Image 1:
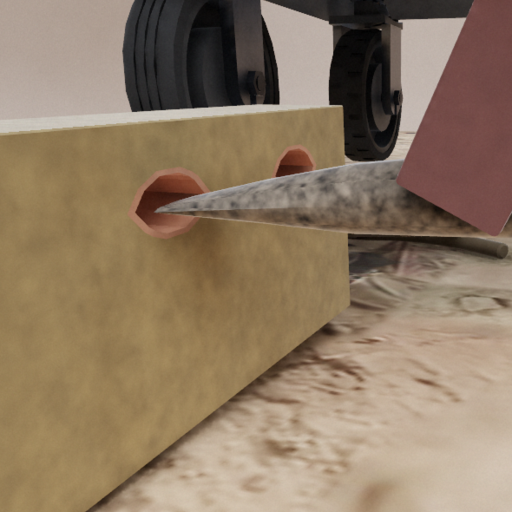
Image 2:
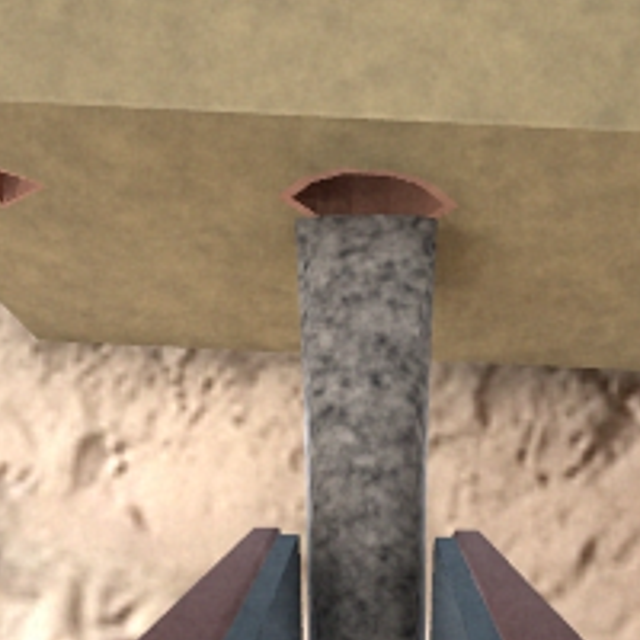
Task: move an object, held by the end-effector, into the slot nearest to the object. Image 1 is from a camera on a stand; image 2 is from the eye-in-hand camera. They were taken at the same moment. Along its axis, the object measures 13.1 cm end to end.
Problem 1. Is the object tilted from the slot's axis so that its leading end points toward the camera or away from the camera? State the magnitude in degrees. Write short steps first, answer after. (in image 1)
Leading end at x=183, y=203
50 mm back along its center line: x=395, y=197
If it were straight, that would be at x=392, y=215
The difference has a component of 3.4 px away from the camera
At about 1.54 px/mm, that's 3.4 / 1.54 = 2.2 mm
Its rear end leans asin(2.2 / 50) = 3° that way, so its leading end points toward the camera
Answer: toward, 3°

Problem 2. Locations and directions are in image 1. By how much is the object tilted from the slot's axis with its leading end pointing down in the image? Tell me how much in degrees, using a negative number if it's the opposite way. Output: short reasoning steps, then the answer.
Leading end at x=183, y=203
50 mm back along its center line: x=395, y=197
If it were straight, that would be at x=392, y=215
The difference has a component of 18.4 px up in the image
At about 4.95 px/mm, that's 18.4 / 4.95 = 3.7 mm
Its rear end leans asin(3.7 / 50) = 4° that way, so its leading end points down in the image
Answer: 4
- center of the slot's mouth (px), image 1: x=172, y=202
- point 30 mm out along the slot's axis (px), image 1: x=291, y=209
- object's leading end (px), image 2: x=366, y=218
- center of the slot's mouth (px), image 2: x=368, y=201
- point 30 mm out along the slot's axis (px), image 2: x=358, y=375
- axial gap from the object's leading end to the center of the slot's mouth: 3.1 mm
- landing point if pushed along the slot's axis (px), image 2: x=367, y=200
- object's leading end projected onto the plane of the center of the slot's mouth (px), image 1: x=172, y=202
